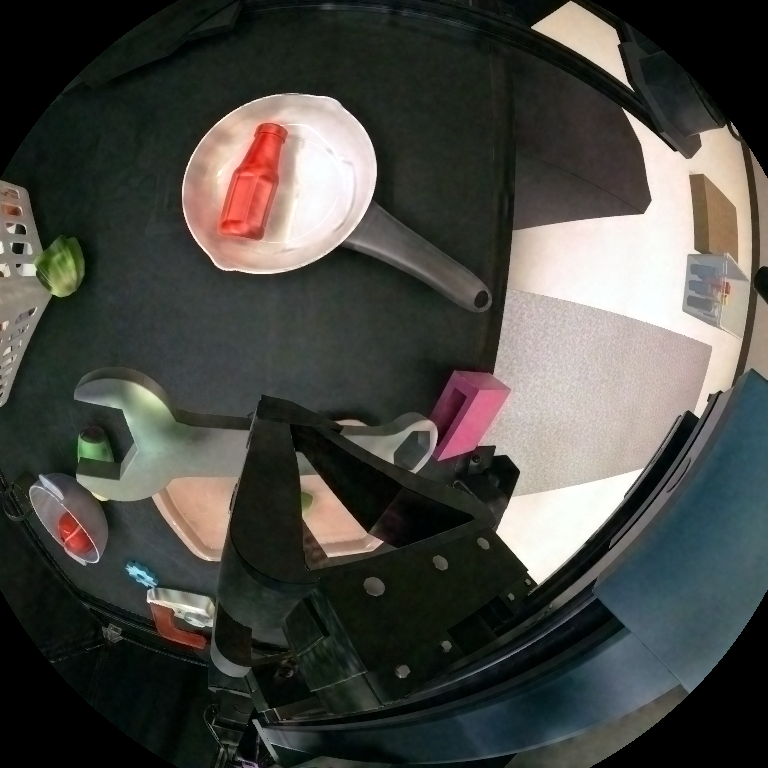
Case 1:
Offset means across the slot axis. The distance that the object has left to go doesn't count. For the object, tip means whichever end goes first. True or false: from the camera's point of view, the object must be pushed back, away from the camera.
False
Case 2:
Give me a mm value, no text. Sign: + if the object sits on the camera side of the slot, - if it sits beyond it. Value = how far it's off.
-5.1
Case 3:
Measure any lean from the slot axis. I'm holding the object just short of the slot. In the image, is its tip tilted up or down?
Down
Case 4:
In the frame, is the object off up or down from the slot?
down
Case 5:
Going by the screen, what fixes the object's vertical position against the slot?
Bring it higher
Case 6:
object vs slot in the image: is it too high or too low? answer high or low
low
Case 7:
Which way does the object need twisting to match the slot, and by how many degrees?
Clockwise, 11°
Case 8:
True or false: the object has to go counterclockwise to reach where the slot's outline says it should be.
False.
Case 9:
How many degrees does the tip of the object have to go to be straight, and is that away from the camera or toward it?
4°, toward the camera
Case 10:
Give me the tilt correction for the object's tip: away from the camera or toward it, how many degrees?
Toward the camera, 4°
